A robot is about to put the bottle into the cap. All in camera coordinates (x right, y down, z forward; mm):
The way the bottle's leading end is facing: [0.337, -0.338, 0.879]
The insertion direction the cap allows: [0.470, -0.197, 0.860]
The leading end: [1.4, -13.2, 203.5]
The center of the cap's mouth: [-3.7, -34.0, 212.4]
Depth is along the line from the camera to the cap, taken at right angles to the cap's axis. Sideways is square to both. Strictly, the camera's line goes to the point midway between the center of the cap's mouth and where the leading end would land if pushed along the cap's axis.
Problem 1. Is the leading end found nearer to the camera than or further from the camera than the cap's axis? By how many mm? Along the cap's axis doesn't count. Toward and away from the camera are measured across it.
6.2 mm nearer
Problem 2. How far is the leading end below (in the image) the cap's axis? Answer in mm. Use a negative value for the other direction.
+20.2
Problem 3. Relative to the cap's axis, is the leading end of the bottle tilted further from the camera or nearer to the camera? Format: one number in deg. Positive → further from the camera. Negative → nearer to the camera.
+6
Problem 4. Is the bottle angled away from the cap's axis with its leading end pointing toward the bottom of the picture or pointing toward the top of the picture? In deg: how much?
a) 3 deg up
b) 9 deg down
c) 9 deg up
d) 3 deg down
c
